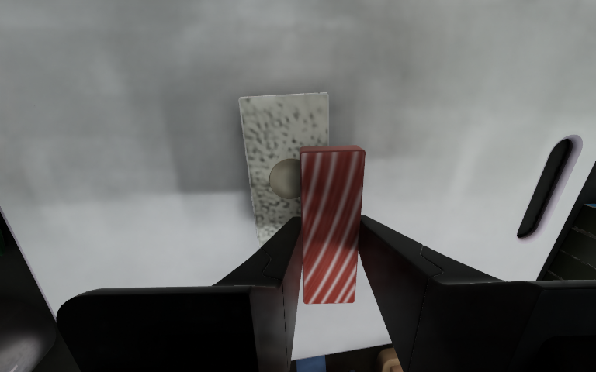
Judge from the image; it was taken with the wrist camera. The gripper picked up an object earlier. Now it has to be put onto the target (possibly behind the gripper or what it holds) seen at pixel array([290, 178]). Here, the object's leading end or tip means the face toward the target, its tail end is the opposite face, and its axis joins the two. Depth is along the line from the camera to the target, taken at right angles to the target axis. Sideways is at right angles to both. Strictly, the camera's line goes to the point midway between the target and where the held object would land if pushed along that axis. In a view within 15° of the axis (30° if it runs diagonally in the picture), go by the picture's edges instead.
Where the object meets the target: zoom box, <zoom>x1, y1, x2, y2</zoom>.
<zoom>120, 0, 460, 340</zoom>
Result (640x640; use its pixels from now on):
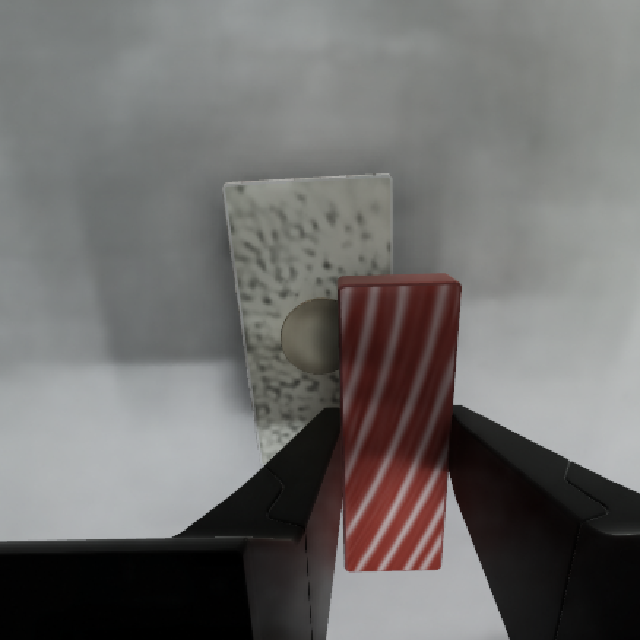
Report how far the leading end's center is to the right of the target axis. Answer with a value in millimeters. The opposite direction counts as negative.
5.6
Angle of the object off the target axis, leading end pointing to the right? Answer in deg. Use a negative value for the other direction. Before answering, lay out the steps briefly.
Leading end at [390, 422]
10 mm back along its center line: [395, 444]
If it were straight, that would be at [402, 444]
The difference has a component of 5.9 px to the left
At about 4.35 px/mm, that's 5.9 / 4.35 = 1.4 mm
Its tail end leans asin(1.4 / 10) = 8° that way, so its leading end points to the right
Final answer: 8
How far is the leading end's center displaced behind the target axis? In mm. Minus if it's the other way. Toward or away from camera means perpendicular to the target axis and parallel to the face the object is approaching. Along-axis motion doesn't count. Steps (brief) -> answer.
Leading end at [390, 422], target at [320, 335]
Gap along the axis ≈ 5.7 mm
Pushed straight on, it lands at [384, 411]
Its miss has a component of 95.5 px away from the viewer
Scale that way ≈ 3.53 px/mm
Offset = 95.5 / 3.53 = 27.1 mm
Final answer: 27.1
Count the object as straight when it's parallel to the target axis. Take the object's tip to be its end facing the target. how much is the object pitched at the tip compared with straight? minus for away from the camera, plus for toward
-5°
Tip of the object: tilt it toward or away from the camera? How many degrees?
Toward, 5°
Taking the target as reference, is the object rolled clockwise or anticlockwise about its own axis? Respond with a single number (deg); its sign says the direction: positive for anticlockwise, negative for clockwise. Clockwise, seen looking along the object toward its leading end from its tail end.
-1
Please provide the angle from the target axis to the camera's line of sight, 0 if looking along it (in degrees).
21
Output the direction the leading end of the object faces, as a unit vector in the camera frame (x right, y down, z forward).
[0.00, -0.34, 0.94]
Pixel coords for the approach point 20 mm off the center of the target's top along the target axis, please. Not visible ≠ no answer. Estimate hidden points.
[334, 369]
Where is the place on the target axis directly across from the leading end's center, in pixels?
[324, 344]
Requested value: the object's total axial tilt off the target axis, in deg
10
